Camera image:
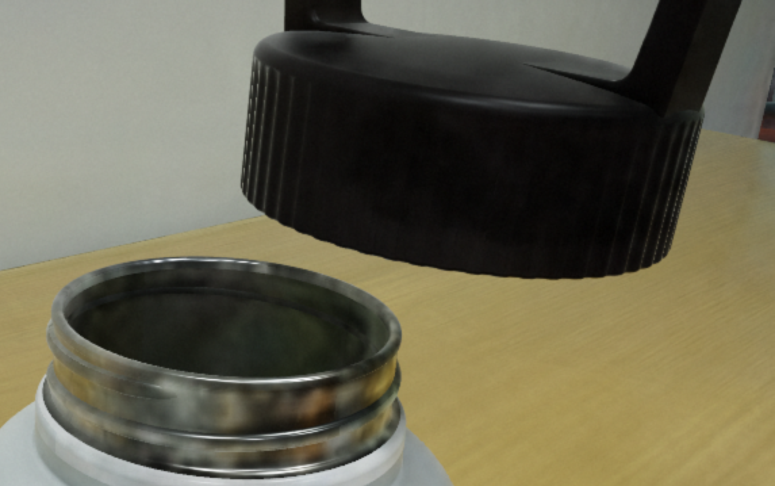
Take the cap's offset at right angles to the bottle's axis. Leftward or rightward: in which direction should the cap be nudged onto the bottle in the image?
Leftward
